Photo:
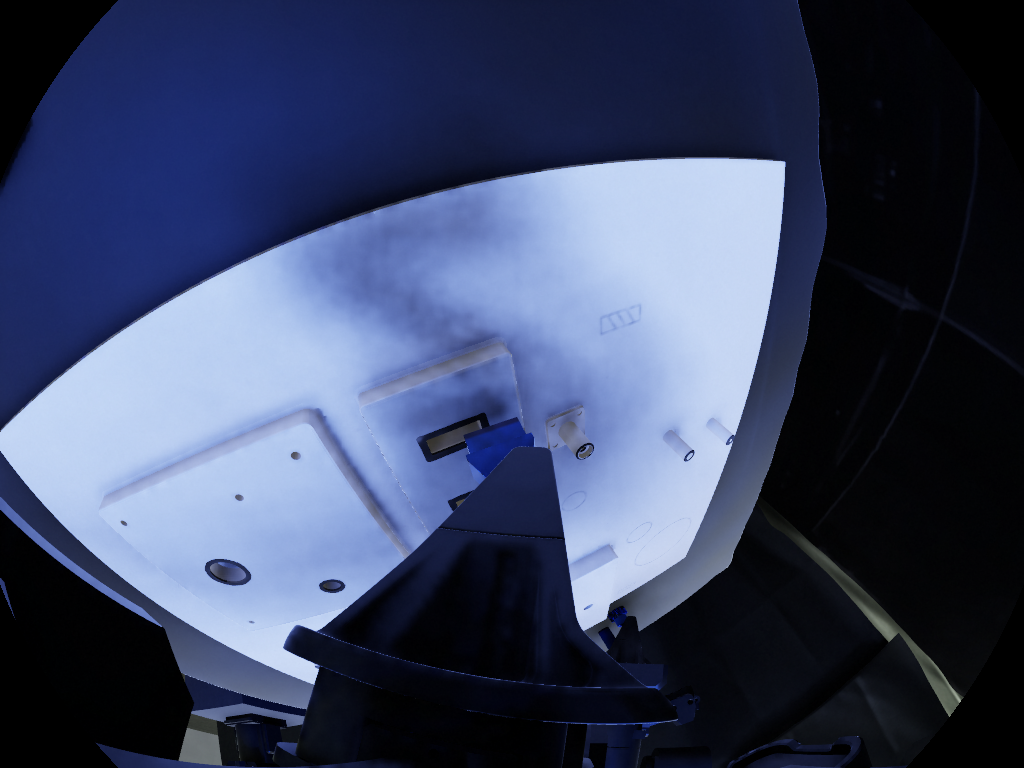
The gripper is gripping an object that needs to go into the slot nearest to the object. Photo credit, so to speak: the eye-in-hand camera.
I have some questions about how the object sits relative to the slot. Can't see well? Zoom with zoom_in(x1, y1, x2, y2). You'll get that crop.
zoom_in(360, 330, 580, 550)
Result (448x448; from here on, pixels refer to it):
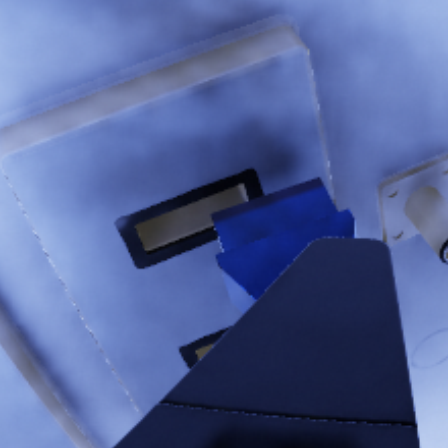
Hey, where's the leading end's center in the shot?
[268, 208]
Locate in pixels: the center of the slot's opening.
[194, 219]
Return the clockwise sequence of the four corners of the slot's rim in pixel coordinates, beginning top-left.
[133, 225], [244, 182], [253, 214], [147, 256]
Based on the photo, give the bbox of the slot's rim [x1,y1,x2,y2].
[133, 182, 253, 256]
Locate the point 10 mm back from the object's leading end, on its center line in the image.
[288, 253]
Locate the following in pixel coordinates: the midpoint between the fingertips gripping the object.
[347, 266]
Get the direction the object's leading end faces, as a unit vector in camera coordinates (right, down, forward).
[-0.33, -0.60, 0.73]
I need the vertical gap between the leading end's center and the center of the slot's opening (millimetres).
5.7 mm
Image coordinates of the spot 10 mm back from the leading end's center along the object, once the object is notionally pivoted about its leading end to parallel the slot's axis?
[291, 248]
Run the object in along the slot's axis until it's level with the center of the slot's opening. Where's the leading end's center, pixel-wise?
[256, 188]
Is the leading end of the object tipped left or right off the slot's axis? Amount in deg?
right, 4.7 degrees
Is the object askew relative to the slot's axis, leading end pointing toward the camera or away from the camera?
toward
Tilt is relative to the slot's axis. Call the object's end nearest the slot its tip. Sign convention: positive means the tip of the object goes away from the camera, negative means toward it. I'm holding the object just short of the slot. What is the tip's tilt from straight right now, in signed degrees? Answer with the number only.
-4.0
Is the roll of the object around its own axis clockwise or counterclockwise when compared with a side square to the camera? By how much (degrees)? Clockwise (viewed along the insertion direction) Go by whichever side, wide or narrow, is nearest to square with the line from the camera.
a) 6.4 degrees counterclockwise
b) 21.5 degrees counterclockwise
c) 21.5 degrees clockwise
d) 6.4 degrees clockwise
d
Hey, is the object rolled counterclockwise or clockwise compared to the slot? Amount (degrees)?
counterclockwise, 0.1 degrees
